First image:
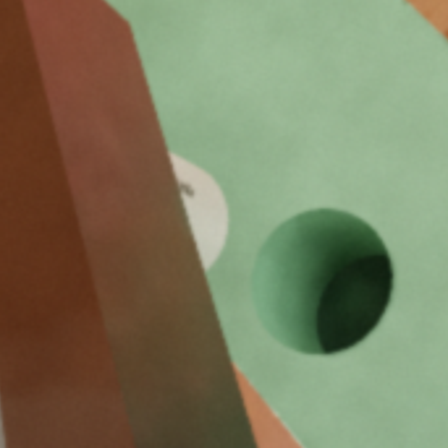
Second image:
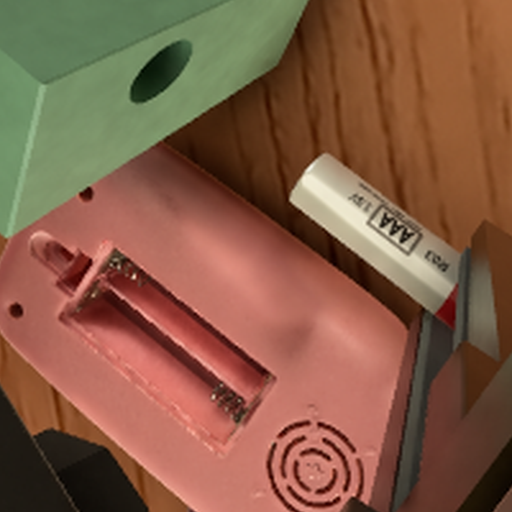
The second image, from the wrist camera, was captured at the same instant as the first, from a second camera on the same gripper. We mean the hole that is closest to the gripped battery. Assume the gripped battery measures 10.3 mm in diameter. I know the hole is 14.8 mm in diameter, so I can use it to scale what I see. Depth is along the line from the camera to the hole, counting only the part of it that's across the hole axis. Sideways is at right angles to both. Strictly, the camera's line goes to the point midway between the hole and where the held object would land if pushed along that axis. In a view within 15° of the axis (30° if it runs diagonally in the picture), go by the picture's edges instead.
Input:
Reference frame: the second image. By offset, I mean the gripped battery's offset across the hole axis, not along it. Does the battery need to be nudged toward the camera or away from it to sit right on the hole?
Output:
Away from it
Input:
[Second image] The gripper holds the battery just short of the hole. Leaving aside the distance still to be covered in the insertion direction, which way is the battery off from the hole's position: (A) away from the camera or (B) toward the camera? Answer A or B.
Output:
B
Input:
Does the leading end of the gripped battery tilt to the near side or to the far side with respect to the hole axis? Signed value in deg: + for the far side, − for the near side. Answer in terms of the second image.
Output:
3.1
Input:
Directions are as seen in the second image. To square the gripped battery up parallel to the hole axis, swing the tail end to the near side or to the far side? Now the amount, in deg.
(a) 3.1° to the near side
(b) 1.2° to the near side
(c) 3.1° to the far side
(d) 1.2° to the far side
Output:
c
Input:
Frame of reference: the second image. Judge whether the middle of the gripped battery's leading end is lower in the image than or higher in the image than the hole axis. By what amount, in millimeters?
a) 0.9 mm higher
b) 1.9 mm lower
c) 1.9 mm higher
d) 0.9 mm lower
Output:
c
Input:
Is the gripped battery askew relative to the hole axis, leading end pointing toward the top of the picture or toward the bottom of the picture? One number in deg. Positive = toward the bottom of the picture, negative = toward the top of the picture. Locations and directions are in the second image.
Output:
1.2
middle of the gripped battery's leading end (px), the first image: (171, 225)
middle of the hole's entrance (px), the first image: (320, 280)
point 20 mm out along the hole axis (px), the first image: (254, 236)
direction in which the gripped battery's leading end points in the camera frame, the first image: [0.37, 0.29, 0.89]
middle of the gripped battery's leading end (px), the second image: (308, 175)
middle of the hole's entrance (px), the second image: (162, 71)
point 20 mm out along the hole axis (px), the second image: (243, 138)
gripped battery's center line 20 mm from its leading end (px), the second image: (399, 246)
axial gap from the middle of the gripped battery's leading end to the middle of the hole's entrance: 33.8 mm
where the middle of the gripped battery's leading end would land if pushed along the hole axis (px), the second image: (165, 60)
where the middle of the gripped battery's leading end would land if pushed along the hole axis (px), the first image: (300, 302)
